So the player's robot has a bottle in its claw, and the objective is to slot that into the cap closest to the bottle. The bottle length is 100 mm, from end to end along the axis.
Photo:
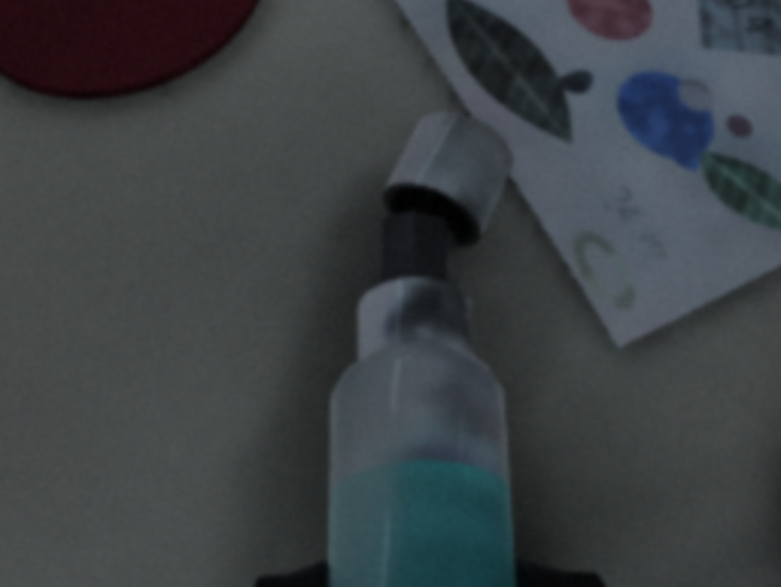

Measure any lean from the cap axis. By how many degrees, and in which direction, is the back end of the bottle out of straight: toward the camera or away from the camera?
13°, toward the camera
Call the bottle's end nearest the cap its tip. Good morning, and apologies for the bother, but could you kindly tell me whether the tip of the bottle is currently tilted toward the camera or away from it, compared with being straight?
Away
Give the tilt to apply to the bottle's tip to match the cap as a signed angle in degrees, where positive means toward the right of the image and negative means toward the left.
+22°
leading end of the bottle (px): [411, 236]
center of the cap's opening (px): [431, 216]
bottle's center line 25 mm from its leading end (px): [415, 329]
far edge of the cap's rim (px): [421, 234]
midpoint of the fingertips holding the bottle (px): [418, 567]
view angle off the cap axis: 62 deg
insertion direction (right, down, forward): [0.41, -0.85, 0.33]
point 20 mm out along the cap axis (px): [397, 286]
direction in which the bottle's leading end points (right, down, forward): [0.00, -0.87, 0.49]
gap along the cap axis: 0.69 cm
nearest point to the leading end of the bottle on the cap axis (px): [419, 240]
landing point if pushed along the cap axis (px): [423, 213]
